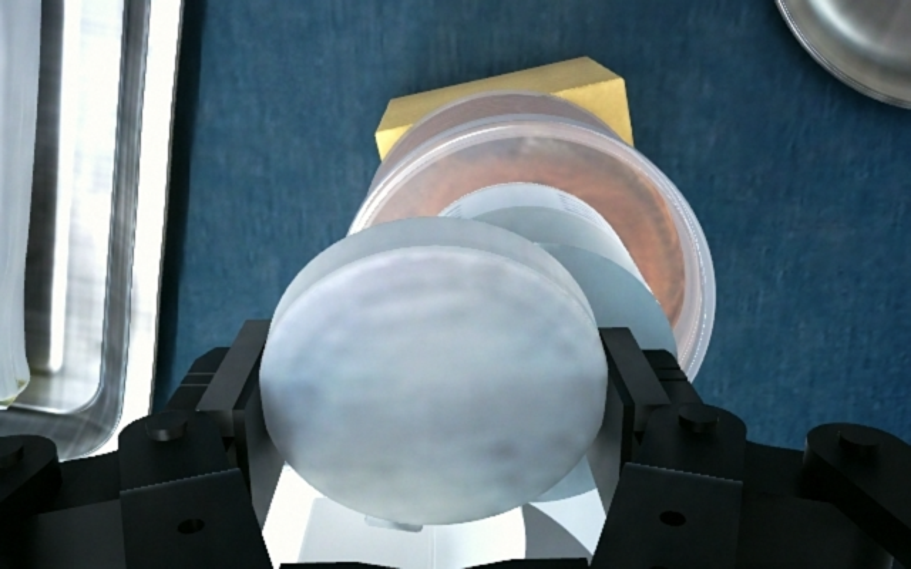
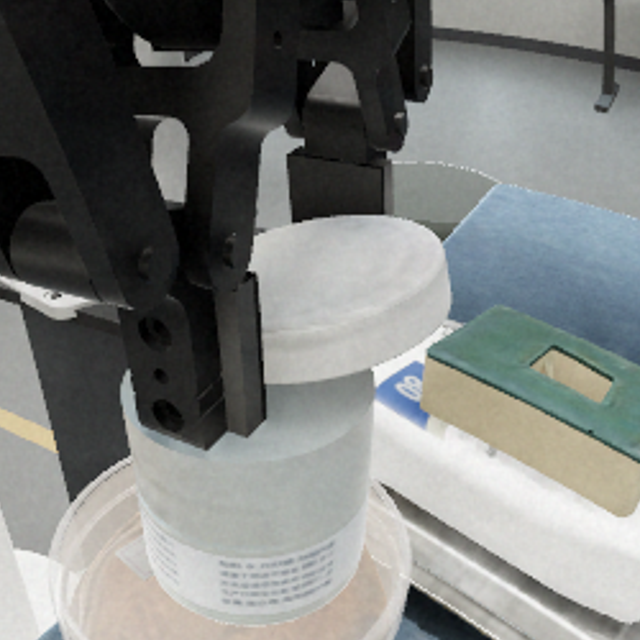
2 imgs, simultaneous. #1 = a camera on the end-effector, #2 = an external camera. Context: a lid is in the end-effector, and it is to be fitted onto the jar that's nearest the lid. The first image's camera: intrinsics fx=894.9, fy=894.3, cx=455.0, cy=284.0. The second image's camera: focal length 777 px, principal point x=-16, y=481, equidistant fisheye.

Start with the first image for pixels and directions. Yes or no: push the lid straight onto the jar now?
No. Swing the lid's back end 12° closer to the camera, pivoting on its leading end. Shift the lid 16 mm right and 8 mm farther from the camera. Then slide it straight on.
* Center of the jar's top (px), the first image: x=535, y=380
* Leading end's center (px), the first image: x=434, y=361
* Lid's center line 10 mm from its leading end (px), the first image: x=434, y=402
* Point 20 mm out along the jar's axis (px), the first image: x=547, y=438
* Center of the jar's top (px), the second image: x=247, y=378
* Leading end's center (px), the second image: x=319, y=313
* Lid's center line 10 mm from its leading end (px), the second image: x=307, y=265
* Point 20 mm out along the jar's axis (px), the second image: x=239, y=281
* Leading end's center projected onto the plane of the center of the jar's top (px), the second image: x=319, y=345
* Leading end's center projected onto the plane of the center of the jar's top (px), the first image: x=434, y=344
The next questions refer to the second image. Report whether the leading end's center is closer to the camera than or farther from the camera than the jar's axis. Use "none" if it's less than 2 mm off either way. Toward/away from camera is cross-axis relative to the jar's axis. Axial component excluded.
Farther
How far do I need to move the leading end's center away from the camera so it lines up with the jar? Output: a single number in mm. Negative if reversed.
-11
